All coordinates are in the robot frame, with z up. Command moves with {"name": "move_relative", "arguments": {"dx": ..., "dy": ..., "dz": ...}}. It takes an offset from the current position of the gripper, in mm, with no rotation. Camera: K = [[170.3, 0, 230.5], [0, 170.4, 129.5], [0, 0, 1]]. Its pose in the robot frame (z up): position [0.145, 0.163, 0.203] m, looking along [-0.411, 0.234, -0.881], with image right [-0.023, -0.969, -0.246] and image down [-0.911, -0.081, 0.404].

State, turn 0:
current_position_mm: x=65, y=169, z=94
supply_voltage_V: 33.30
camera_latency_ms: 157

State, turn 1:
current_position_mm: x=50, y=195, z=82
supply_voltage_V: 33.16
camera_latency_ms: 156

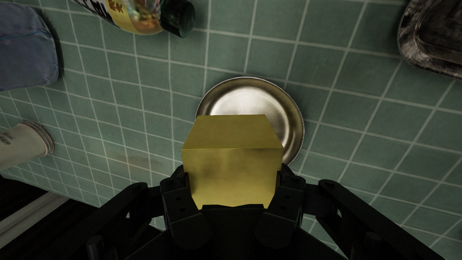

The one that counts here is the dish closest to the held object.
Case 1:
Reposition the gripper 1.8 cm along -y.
{"name": "move_relative", "arguments": {"dx": 0, "dy": -18, "dz": 0}}

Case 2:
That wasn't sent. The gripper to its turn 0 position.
{"name": "move_relative", "arguments": {"dx": 15, "dy": -26, "dz": 12}}
